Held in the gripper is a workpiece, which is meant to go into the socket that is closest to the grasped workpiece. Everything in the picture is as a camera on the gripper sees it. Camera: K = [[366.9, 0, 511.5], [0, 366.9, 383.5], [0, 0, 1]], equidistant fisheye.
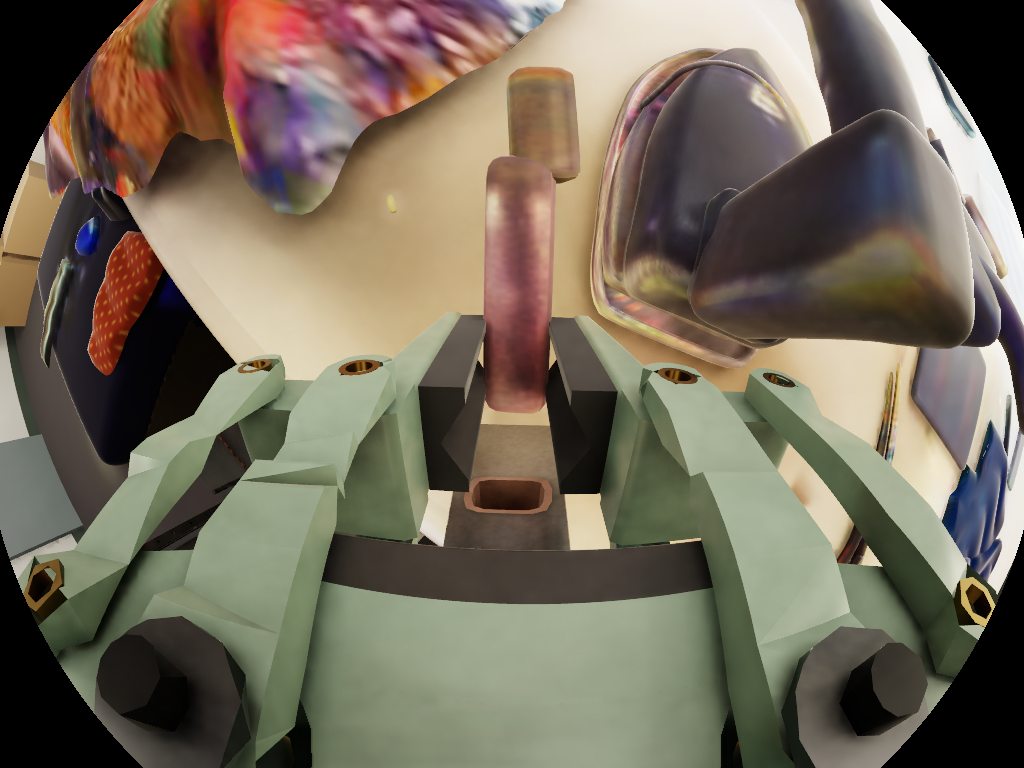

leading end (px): (516, 411)
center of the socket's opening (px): (508, 494)
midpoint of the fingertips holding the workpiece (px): (516, 353)
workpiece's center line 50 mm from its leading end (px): (520, 235)
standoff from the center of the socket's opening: 19.1 mm
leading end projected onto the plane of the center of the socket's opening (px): (515, 458)
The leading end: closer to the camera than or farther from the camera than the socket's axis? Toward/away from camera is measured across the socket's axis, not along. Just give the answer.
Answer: farther
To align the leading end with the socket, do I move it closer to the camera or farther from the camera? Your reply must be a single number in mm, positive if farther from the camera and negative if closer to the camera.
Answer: -15.7
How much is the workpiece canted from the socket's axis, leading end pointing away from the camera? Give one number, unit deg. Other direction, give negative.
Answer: -14
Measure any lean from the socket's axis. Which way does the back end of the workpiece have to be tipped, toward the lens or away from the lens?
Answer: Toward the lens
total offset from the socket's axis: 15.8 mm
